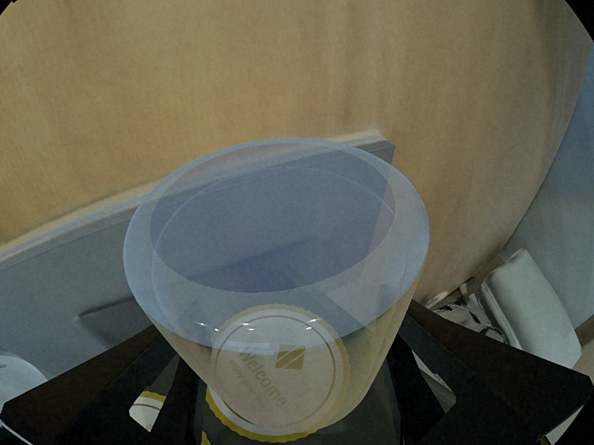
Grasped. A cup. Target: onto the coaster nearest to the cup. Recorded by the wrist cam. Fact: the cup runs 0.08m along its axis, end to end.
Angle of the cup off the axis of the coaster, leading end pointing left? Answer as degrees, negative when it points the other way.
-1
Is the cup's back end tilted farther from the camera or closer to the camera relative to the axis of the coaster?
farther
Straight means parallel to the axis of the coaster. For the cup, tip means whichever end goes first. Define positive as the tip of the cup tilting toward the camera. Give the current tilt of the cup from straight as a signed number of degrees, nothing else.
5
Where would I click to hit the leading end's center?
(293, 352)
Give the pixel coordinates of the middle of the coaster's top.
(273, 368)
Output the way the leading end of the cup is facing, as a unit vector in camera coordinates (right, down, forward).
[0.05, 0.77, 0.63]
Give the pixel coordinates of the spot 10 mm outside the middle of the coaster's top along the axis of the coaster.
(271, 363)
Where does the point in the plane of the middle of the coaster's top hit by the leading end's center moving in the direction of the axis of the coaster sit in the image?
(294, 367)
